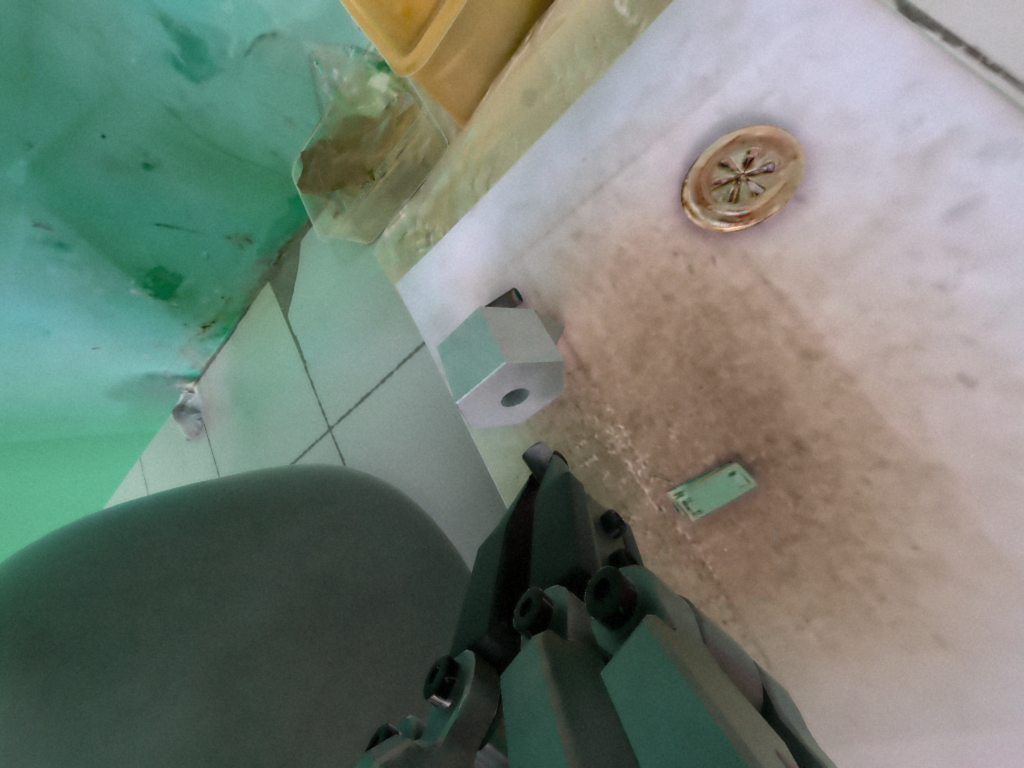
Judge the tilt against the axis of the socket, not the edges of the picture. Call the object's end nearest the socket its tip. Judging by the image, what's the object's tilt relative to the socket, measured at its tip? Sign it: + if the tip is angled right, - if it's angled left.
-11°
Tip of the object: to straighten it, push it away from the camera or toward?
Away
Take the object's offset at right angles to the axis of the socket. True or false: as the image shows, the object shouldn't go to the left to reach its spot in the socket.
True
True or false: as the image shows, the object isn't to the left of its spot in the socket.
False
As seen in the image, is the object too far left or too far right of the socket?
Too far left
